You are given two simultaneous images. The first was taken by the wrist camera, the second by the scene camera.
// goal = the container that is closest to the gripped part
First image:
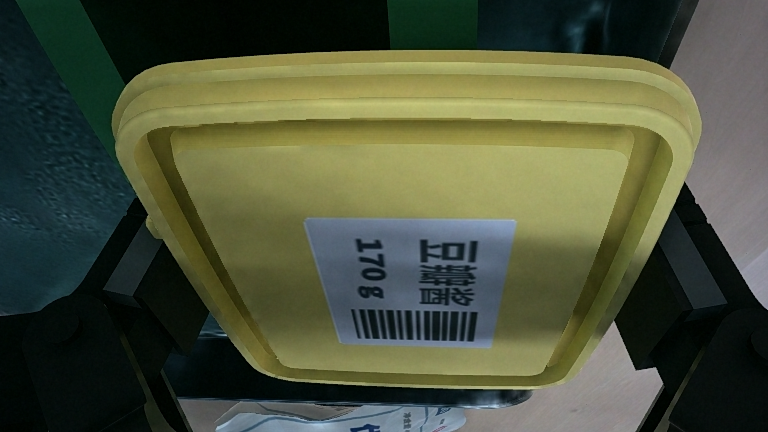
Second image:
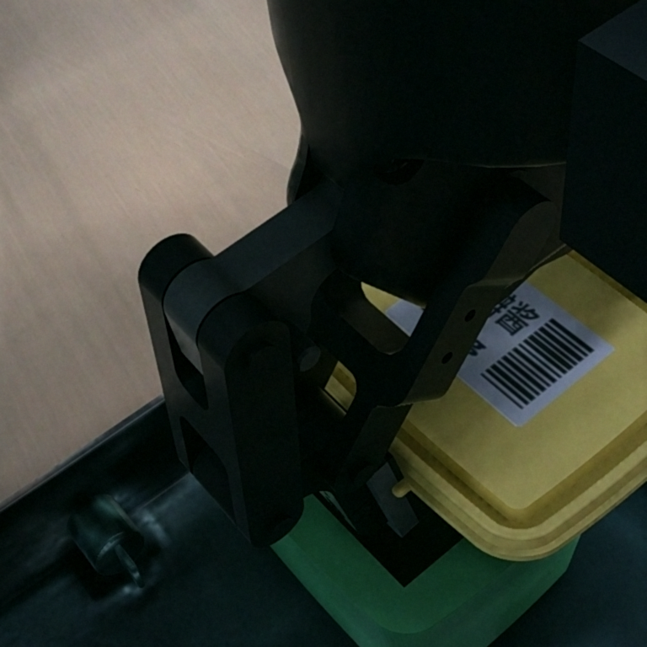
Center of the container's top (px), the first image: [281, 137]
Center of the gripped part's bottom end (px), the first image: [396, 259]
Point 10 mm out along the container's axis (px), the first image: [272, 179]
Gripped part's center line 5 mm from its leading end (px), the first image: [395, 285]
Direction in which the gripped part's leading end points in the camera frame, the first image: [0.06, -0.81, 0.59]
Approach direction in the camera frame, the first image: [0.05, -0.80, 0.60]
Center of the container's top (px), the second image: [393, 434]
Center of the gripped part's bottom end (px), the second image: [486, 354]
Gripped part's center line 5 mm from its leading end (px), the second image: [487, 341]
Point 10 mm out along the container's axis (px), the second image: [390, 410]
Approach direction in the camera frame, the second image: [0.11, 0.62, 0.77]
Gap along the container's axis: 20.2 mm
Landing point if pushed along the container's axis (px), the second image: [486, 406]
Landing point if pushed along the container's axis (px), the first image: [400, 170]
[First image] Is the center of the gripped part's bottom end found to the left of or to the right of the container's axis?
Right
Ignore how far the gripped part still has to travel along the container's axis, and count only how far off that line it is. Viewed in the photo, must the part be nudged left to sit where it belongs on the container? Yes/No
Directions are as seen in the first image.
Yes
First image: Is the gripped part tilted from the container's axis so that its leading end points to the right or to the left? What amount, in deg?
0 degrees
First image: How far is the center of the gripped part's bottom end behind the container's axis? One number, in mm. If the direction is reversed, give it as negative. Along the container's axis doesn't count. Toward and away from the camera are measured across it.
+4.8
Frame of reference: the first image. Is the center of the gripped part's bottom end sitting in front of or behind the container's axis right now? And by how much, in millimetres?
Behind, 4.8 mm
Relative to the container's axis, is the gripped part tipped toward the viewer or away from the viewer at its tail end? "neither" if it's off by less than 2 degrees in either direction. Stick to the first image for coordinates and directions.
neither
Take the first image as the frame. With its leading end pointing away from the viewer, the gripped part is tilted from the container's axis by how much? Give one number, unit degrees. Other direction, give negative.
-1
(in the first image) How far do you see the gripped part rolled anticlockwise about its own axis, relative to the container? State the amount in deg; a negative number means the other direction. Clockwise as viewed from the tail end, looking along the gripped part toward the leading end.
+1
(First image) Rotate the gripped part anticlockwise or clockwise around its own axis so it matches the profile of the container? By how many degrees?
Clockwise, 1 degree
